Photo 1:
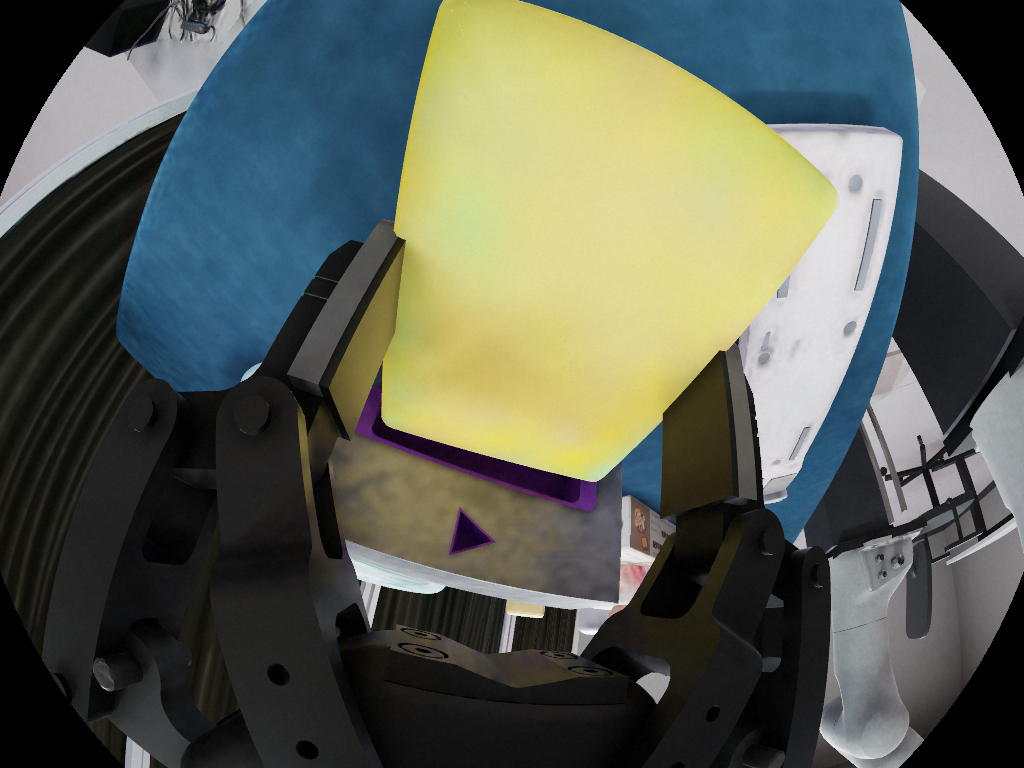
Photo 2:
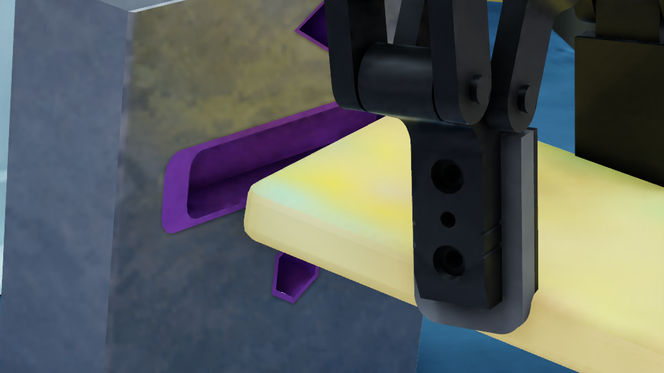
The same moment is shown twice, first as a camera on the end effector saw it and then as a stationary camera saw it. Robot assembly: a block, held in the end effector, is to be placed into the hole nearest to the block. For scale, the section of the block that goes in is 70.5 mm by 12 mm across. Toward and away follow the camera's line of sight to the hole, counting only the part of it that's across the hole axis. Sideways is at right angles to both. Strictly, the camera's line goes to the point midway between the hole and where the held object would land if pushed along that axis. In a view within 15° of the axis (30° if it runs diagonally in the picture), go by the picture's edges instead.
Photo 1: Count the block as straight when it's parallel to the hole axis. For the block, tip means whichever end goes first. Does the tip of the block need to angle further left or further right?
Further left
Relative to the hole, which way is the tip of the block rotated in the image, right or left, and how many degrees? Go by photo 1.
Right, 9 degrees
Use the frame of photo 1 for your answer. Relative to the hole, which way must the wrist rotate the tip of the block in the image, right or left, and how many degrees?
Left, 9 degrees
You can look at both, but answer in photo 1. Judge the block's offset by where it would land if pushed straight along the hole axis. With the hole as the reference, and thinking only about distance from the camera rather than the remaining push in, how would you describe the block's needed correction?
Closer to the camera
